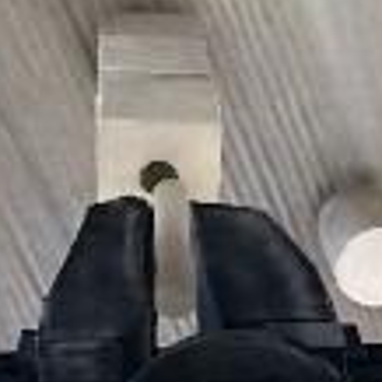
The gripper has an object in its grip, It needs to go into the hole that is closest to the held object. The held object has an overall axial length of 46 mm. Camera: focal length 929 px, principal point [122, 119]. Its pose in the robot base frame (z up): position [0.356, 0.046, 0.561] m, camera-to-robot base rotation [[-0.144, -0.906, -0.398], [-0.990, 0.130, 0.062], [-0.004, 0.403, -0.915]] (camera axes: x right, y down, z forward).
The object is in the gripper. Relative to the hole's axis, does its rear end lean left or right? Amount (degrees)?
1° left
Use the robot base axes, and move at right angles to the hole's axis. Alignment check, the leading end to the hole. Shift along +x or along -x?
+x
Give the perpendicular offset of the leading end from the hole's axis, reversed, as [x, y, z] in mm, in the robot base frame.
[2.6, 2.3, 0.0]
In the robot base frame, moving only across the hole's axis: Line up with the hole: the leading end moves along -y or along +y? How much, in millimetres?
2.3 mm +y
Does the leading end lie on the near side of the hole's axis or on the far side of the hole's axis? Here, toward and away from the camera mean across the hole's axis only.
Far side
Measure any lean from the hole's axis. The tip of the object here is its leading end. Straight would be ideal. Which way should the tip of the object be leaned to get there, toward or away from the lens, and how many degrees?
Toward the lens, 3°
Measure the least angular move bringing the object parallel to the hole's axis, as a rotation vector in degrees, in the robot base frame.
[1, -3, 0]
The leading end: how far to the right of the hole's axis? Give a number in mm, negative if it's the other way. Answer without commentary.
2.5
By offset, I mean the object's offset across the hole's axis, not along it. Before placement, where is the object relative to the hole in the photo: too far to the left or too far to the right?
It's too far to the right.
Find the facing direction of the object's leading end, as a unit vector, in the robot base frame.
[-0.06, -0.02, -1.00]
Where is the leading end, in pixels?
[170, 195]
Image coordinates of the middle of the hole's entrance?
[159, 178]
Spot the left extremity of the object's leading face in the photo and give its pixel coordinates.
[152, 196]
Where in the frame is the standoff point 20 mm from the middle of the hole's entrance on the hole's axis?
[161, 221]
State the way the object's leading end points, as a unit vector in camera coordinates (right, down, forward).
[0.03, -0.35, 0.94]
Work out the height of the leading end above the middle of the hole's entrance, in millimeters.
4.0
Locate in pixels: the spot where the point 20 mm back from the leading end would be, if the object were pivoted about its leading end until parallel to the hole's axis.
[174, 239]
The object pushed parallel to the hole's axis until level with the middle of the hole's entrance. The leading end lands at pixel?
[170, 187]
